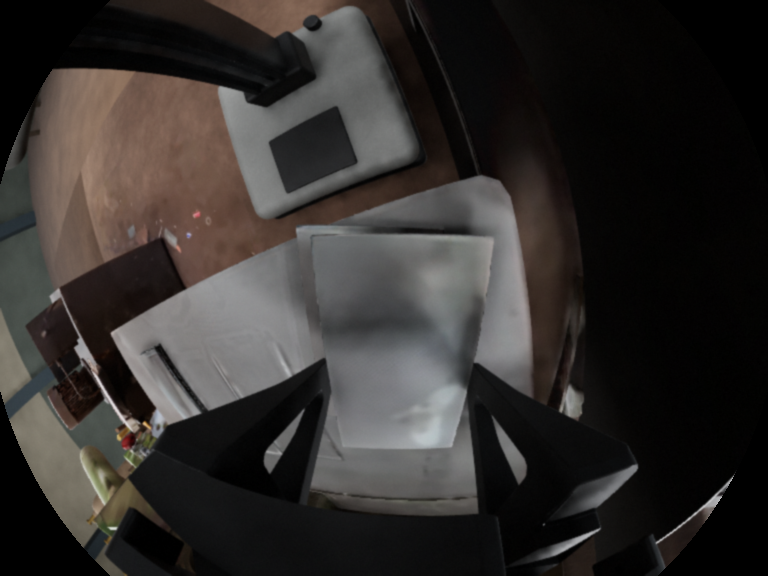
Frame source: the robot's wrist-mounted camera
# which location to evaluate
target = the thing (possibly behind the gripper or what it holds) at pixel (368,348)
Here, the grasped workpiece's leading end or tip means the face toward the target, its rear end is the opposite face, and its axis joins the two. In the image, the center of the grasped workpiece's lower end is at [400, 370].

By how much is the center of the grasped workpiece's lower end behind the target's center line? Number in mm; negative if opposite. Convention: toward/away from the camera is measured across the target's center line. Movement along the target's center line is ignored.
-5.2
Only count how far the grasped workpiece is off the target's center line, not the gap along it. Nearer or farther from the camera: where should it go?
farther
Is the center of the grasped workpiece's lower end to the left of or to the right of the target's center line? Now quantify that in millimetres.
16.3 mm right
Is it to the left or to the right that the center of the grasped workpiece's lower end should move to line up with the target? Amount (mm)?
16.3 mm left
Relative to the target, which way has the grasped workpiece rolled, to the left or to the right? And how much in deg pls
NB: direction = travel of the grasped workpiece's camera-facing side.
0°
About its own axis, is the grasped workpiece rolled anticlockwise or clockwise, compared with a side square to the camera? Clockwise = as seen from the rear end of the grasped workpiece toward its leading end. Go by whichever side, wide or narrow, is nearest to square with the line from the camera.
Clockwise
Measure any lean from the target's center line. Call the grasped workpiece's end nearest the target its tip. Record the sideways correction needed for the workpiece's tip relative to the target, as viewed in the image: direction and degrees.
Right, 10°
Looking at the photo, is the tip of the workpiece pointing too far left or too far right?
It's pointing too far left.
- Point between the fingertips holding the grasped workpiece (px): [400, 373]
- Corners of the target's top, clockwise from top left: [294, 225], [444, 229], [423, 431], [325, 414]
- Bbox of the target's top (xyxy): [294, 225, 444, 431]
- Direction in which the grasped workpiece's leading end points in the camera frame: [0.03, -0.41, 0.91]
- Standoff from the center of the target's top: 13.1 mm
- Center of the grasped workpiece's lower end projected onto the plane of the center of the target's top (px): [404, 351]
